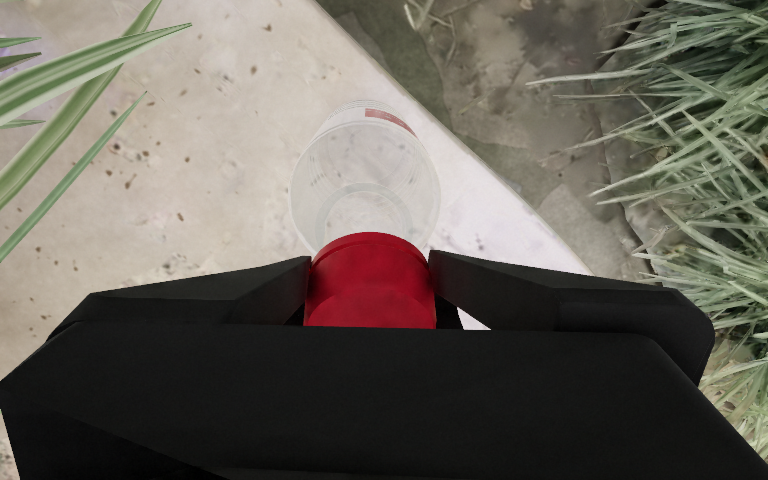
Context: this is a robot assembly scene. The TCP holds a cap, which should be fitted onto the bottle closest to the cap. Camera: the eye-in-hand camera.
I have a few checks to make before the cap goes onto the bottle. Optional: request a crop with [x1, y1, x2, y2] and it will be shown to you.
[260, 140, 490, 370]
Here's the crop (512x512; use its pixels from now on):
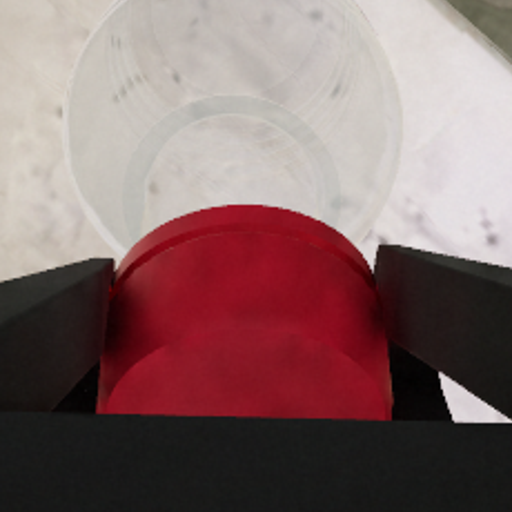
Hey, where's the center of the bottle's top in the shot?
(231, 239)
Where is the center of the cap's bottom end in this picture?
(244, 308)
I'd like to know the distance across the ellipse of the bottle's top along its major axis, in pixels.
183
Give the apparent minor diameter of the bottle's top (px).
170
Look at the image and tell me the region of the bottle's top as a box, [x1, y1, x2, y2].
[139, 151, 322, 323]
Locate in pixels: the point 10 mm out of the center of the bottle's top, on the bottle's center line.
(230, 266)
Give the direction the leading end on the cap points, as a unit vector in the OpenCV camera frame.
[-0.03, -0.64, 0.76]
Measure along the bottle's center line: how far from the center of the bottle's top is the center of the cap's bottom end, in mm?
24 mm
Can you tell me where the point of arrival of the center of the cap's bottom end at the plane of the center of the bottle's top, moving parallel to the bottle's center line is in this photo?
(243, 238)
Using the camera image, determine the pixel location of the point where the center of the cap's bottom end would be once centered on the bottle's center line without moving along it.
(230, 309)
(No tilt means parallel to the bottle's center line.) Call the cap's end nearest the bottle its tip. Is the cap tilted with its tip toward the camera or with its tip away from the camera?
It's tilted 20.8° with its tip toward the camera.
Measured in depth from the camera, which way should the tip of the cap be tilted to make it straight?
Away from the camera
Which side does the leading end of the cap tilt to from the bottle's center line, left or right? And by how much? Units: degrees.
0.5° left
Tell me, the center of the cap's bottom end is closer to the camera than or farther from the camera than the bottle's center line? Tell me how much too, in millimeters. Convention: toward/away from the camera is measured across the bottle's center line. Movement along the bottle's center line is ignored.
0 mm
